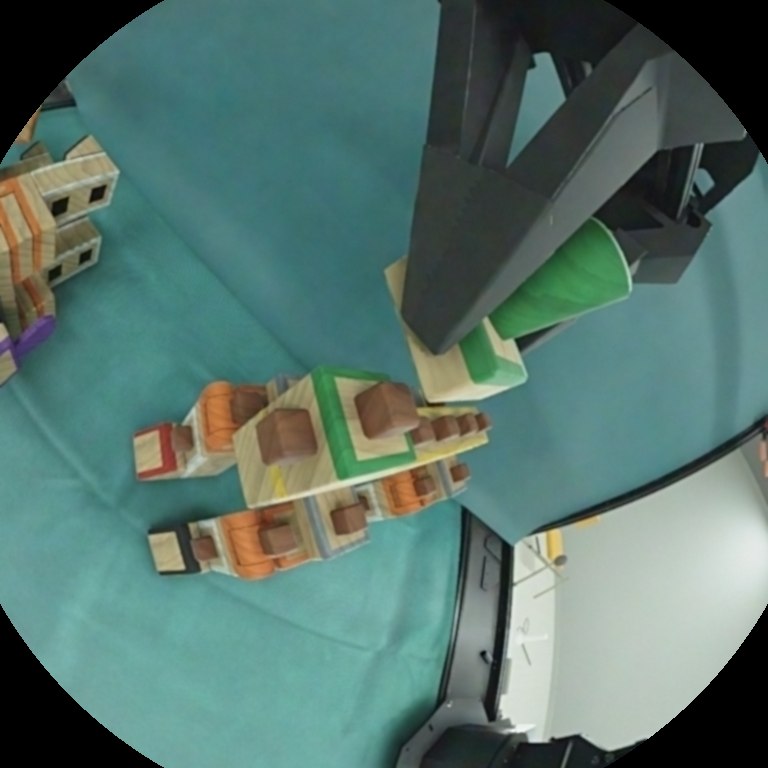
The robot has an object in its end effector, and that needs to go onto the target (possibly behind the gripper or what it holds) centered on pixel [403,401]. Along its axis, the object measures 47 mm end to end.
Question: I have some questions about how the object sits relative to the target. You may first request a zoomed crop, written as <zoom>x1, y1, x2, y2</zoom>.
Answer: <zoom>350, 170, 720, 540</zoom>
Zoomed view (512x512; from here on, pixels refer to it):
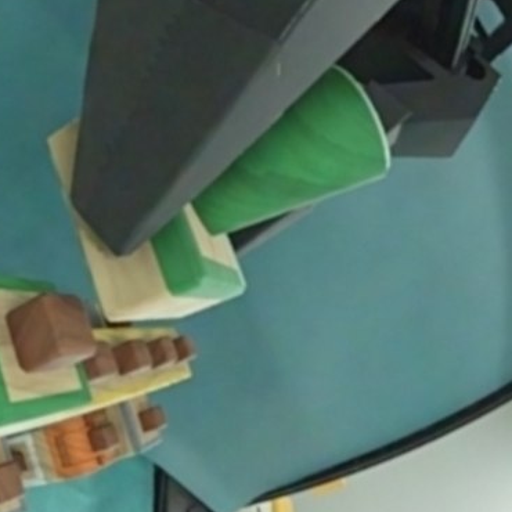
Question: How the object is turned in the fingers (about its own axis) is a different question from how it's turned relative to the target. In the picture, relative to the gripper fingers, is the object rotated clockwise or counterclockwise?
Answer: It's rotated counterclockwise.
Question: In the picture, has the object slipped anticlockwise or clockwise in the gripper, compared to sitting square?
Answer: anticlockwise
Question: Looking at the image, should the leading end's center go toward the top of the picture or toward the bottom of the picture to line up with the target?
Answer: down
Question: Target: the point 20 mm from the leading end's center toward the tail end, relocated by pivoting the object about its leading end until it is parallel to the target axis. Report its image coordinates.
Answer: [215, 180]
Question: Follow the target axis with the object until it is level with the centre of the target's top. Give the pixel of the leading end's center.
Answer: [51, 276]
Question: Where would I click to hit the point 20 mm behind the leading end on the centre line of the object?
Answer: [218, 187]
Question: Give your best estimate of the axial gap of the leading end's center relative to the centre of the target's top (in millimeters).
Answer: 16.1
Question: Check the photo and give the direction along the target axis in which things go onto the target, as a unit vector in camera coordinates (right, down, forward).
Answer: [-0.73, 0.42, 0.54]
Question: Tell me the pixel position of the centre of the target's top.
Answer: [74, 320]
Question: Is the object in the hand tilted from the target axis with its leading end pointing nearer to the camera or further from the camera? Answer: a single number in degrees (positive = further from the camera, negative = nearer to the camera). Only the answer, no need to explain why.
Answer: 1.3
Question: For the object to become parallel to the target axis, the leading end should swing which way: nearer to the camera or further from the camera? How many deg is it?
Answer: 1.3 deg nearer
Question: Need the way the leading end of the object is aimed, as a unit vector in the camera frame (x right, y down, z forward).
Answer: [-0.75, 0.35, 0.56]
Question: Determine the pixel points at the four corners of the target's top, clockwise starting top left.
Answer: [44, 289], [82, 293], [101, 349], [65, 353]
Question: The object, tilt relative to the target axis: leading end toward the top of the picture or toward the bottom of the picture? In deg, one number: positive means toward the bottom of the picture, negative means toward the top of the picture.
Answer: -3.8
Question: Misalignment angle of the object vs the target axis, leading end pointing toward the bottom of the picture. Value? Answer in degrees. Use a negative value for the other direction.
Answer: -3.8
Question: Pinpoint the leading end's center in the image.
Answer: [118, 237]
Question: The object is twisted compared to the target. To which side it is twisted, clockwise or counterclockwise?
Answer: Counterclockwise
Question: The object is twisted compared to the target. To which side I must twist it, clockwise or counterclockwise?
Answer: Clockwise
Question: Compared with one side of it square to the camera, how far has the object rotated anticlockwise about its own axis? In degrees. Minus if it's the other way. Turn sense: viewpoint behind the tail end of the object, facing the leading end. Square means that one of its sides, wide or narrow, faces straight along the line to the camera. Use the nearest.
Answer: -19.6
